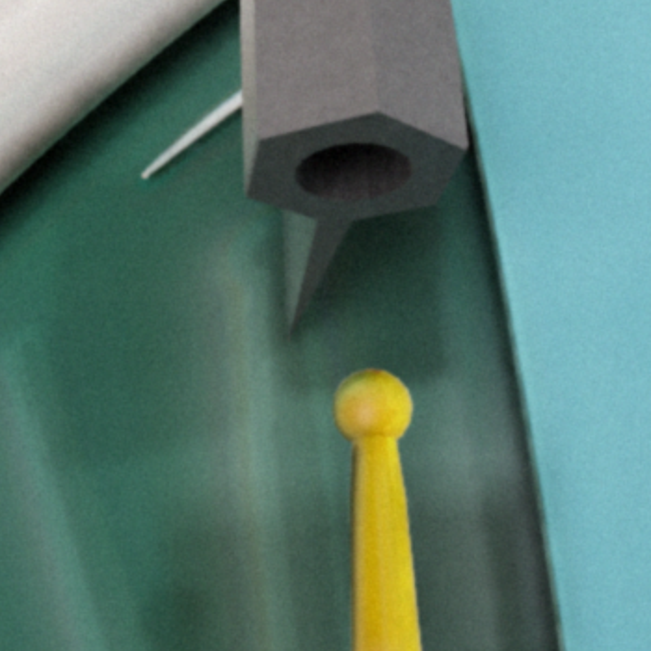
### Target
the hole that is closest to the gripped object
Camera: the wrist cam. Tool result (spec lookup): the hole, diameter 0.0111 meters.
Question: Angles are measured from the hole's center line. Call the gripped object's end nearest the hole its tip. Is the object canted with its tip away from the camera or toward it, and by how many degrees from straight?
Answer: Tip toward the camera, 3°

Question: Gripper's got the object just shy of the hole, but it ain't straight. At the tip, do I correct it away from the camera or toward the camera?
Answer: Away
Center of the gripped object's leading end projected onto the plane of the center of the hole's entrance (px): (356, 181)

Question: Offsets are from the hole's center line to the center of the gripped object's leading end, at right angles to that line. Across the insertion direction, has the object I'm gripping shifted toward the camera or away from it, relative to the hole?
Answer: It has shifted away from the camera.

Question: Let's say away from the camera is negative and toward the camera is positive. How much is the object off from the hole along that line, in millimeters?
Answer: -1.6 mm
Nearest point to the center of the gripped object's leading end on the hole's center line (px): (366, 364)
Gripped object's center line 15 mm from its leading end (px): (379, 534)
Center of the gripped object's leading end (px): (369, 370)
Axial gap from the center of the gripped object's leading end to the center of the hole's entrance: 19.6 mm
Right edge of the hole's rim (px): (412, 169)
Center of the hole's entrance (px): (353, 173)
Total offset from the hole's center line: 1.6 mm
